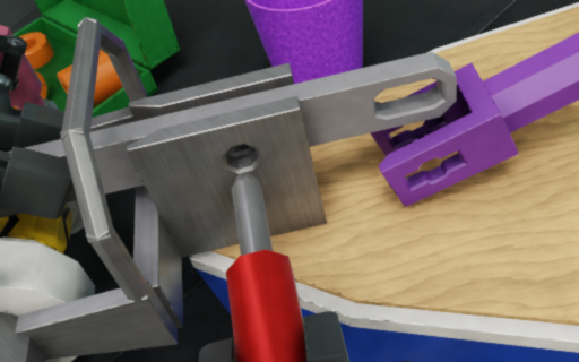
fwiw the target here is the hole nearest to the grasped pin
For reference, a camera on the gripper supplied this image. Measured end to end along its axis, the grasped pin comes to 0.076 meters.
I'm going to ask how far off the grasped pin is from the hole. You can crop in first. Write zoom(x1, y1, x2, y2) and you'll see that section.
zoom(170, 110, 330, 270)
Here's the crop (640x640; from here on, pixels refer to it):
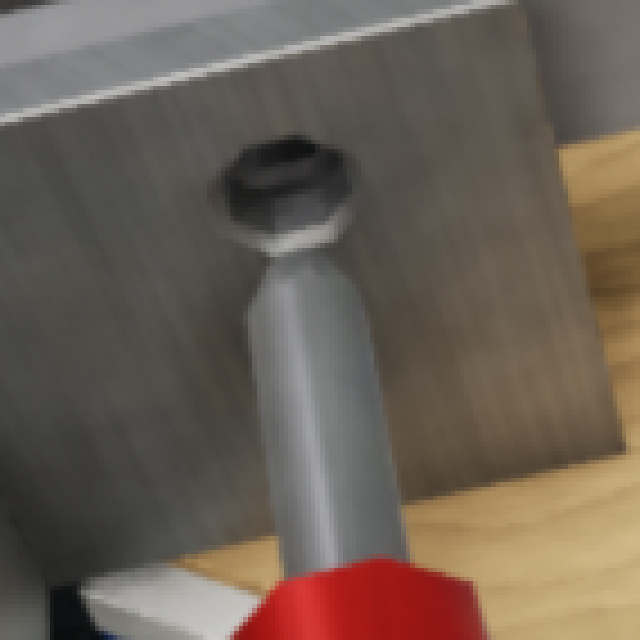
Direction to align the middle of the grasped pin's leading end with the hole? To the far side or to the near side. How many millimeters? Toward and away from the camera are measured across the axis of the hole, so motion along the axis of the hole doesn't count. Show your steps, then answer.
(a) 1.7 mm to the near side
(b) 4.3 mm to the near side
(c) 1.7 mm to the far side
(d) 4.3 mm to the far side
Leading end at [298, 267], hole at [287, 195]
Gap along the axis ≈ 5.9 mm
Pushed straight in, it lands at [291, 211]
Its miss has a component of 17.0 px to the far side
Scale that way ≈ 9.86 px/mm
Offset = 17.0 / 9.86 = 1.7 mm
Answer: a
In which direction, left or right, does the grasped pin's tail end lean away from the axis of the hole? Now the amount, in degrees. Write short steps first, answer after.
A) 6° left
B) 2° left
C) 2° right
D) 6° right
Leading end at [298, 267]
30 mm back along its center line: [352, 597]
If it were straight, that would be at [338, 597]
The difference has a component of 13.6 px right
At about 15.63 px/mm, that's 13.6 / 15.63 = 0.9 mm
Its tail end leans asin(0.9 / 30) = 2° that way, so its leading end points left
Answer: C
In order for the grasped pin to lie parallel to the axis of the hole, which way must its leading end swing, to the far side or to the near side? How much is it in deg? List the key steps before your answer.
If it were straight, the grasped pin would be seen about 45° from end-on
It's seen about 46° from end-on
Its tail end leans 46 - 45 = 1° to the far side, so its leading end points to the near side
Answer: Far side, 1°
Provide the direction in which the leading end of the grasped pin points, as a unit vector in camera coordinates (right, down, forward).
[-0.16, -0.71, 0.68]
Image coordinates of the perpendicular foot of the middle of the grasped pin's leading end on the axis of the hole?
[294, 251]
